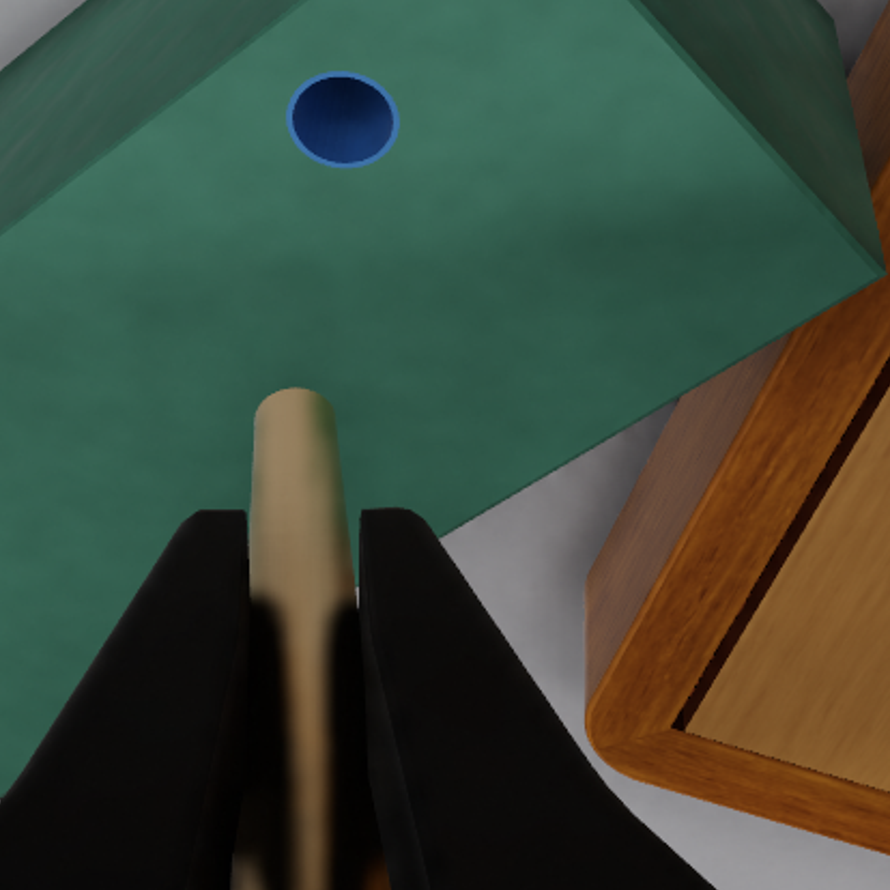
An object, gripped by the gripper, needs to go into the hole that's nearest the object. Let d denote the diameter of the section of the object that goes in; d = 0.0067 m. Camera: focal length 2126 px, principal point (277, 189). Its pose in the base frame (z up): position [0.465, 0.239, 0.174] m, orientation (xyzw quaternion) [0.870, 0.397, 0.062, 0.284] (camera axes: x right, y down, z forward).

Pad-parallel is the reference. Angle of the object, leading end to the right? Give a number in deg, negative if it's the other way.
-1

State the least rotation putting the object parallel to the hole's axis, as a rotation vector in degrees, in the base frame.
[7, -3, 0]

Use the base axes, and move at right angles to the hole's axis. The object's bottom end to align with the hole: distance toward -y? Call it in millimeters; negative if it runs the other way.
-1.5

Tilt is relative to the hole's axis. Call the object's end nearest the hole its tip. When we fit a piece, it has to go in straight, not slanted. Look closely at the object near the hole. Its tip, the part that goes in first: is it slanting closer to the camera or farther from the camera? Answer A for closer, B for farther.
B

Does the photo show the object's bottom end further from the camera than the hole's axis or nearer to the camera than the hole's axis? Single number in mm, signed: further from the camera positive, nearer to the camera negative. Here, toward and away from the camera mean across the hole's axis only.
+2.2

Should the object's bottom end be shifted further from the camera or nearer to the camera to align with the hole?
nearer

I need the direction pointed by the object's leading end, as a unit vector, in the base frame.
[-0.05, -0.13, -0.99]

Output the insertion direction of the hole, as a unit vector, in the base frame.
[0.00, 0.00, -1.00]

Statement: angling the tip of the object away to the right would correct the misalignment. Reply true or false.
true

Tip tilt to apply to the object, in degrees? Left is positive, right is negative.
-7°
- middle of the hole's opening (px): (342, 120)
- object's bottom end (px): (295, 421)
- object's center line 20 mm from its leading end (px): (302, 645)
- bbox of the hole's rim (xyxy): [292, 76, 393, 163]
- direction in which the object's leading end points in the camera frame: [-0.01, -0.51, 0.86]
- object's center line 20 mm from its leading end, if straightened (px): (254, 656)
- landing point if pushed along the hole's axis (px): (343, 146)
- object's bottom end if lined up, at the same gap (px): (294, 392)
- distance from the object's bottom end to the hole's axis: 2.3 mm
